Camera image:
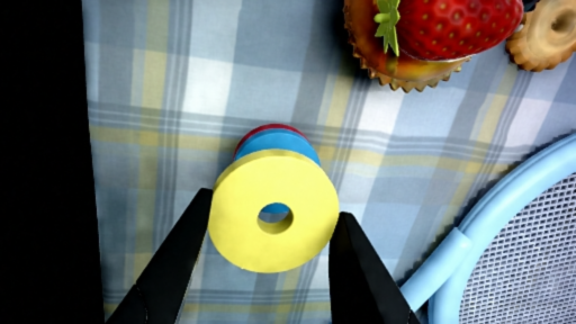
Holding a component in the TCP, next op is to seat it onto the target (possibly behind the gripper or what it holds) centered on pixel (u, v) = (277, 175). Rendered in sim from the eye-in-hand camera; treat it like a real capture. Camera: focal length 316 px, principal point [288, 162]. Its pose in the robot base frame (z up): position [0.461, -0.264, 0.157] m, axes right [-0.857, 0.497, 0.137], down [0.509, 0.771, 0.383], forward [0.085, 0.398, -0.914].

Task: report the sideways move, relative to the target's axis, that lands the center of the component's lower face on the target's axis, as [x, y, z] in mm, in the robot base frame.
[-1.3, 10.4, 0.0]

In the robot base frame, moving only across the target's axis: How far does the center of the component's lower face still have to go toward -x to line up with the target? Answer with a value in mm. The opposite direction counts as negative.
1.3

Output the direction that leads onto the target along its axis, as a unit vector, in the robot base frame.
[0.00, 0.00, -1.00]

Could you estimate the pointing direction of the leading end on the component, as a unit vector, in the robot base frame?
[0.04, 0.01, -1.00]

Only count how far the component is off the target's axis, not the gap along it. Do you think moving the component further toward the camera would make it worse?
Yes

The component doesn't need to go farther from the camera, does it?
Yes, it does.
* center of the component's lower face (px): [272, 207]
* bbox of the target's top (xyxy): [232, 132, 321, 213]
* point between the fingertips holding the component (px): [270, 207]
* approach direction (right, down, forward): [-0.14, -0.38, 0.91]
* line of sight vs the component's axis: 30°
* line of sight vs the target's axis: 26°
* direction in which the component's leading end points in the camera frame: [-0.17, -0.35, 0.92]
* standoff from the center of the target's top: 44.0 mm
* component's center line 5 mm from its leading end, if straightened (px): [273, 215]
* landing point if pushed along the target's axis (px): [264, 160]
